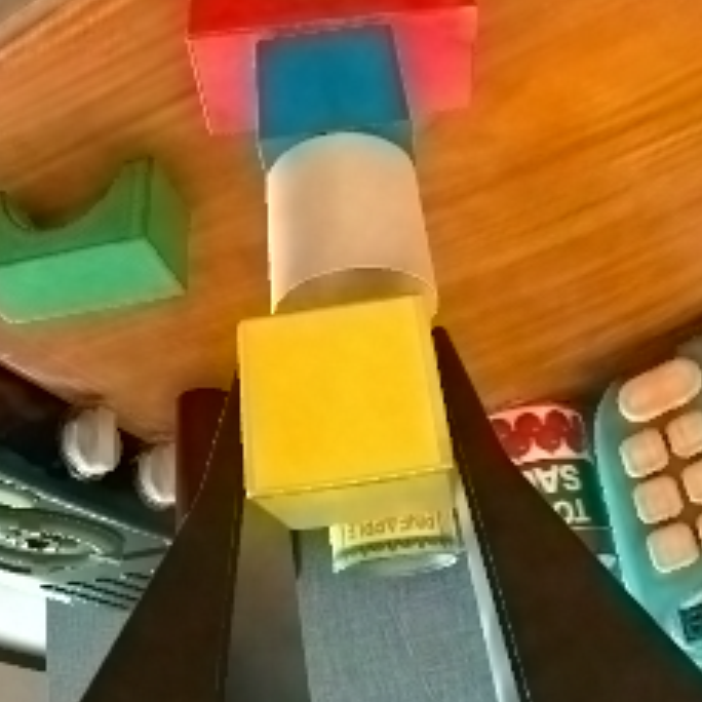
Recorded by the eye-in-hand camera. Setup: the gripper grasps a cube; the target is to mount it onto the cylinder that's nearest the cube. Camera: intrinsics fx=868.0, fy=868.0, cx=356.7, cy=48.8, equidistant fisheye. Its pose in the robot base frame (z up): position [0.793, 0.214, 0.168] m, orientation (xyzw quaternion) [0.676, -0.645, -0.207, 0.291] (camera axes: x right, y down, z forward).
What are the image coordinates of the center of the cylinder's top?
[355, 314]
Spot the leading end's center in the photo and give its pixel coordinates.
[344, 339]
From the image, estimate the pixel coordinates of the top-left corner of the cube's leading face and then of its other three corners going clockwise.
[234, 316], [422, 286], [436, 356], [279, 381]
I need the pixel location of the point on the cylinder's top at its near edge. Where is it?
[351, 268]
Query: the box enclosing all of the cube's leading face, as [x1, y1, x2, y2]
[234, 286, 436, 381]
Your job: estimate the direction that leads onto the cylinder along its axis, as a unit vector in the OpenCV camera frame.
[-0.10, -0.66, 0.74]
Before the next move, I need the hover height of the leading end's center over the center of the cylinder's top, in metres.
0.0062 m
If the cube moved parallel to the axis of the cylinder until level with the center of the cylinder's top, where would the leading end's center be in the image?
[340, 308]
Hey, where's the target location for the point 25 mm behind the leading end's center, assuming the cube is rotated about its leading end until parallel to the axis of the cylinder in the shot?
[359, 480]
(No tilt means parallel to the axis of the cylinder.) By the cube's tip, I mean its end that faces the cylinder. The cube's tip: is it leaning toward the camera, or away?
toward
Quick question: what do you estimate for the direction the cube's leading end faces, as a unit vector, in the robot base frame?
[0.12, 0.03, -0.99]
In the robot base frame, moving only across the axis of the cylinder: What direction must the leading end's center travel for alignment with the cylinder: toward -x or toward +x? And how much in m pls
-x, 0.0023 m
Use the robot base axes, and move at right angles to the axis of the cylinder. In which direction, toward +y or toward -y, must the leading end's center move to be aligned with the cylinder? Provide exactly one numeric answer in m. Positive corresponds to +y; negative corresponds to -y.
-0.0027
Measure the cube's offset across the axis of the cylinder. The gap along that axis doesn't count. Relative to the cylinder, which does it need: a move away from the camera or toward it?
away
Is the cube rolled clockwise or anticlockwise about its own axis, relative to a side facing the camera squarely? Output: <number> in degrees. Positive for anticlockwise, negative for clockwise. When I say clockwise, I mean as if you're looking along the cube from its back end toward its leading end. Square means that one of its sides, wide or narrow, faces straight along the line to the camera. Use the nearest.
6
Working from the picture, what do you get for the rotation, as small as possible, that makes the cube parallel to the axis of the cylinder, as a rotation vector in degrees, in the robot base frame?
[-2, 7, 0]
